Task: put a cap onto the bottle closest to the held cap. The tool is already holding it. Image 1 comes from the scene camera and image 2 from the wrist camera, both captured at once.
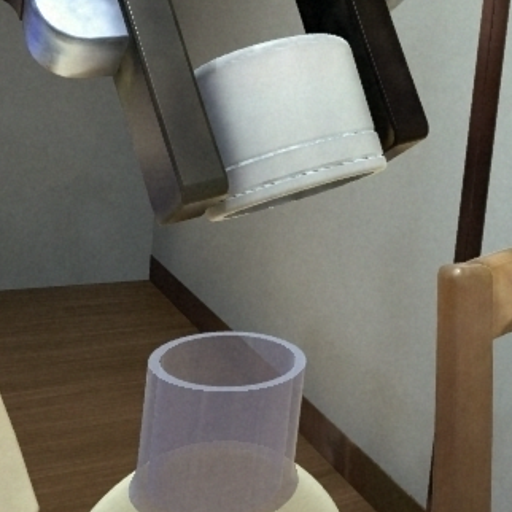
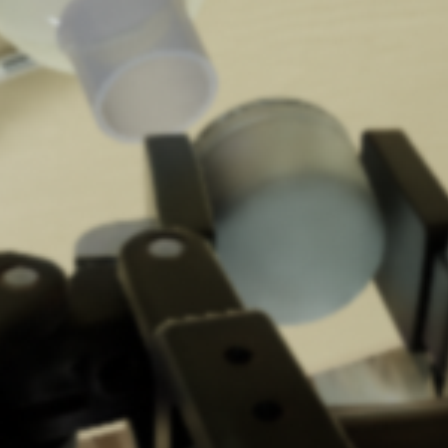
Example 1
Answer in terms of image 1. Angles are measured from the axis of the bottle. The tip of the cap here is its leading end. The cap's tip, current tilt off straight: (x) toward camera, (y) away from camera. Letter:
x

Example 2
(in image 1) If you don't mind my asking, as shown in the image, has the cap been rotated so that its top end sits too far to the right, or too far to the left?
Its top end sits 21° too far to the left.

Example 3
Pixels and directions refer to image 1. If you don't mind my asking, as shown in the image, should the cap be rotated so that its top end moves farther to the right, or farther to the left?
Its top end should move 21° farther to the right.

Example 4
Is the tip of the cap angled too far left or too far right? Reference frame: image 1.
Too far right

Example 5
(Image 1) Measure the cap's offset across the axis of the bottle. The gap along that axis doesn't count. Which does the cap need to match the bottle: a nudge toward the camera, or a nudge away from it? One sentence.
It needs a nudge toward the camera.

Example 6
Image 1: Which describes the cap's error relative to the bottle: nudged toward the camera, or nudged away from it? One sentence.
It's nudged away from the camera.

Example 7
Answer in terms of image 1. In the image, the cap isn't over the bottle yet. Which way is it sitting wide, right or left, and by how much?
Right, 9.4 mm

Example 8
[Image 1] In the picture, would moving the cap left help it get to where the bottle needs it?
Yes

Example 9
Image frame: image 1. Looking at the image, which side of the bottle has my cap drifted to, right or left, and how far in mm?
Right, 9.4 mm
